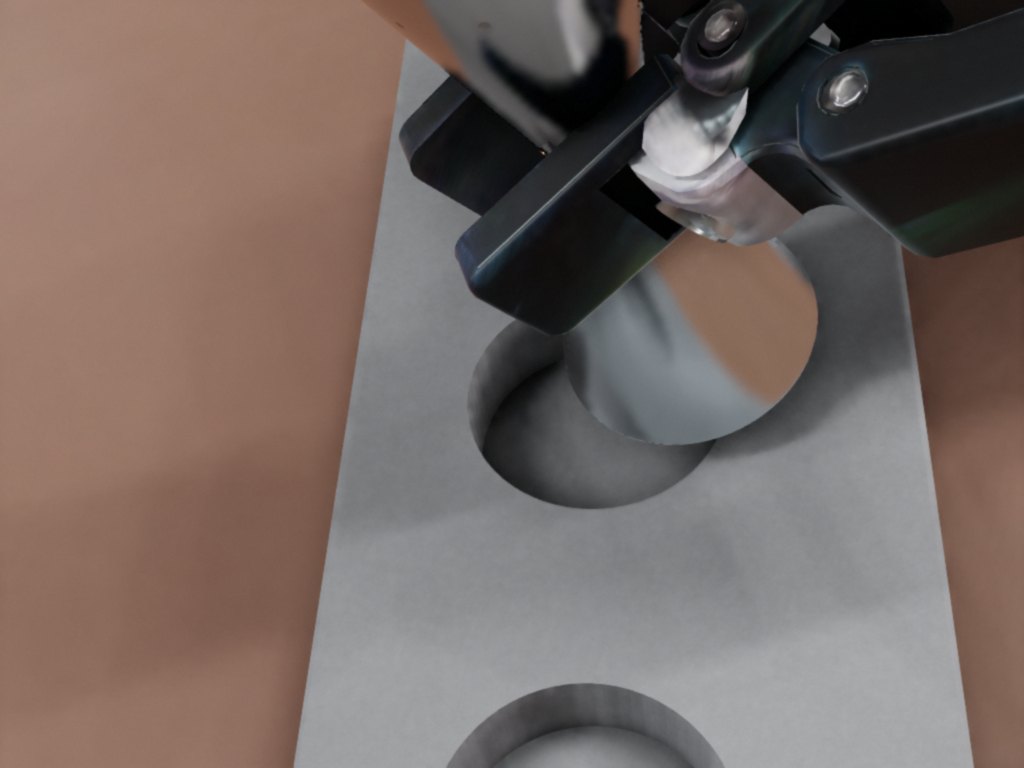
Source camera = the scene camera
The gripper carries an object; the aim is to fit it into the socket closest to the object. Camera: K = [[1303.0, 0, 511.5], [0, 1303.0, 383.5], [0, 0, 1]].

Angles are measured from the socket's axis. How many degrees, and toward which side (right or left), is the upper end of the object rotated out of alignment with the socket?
13° to the left

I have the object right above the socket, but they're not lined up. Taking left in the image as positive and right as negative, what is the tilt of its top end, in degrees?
13°

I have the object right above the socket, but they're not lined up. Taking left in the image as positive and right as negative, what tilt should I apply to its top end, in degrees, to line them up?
-13°

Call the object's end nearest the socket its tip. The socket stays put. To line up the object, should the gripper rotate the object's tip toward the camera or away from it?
Rotate the tip 5° toward the camera.

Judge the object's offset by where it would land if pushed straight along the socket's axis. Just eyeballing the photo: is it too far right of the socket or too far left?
It's too far right.

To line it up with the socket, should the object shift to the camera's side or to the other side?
the camera's side

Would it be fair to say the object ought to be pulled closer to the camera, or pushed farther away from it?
pulled
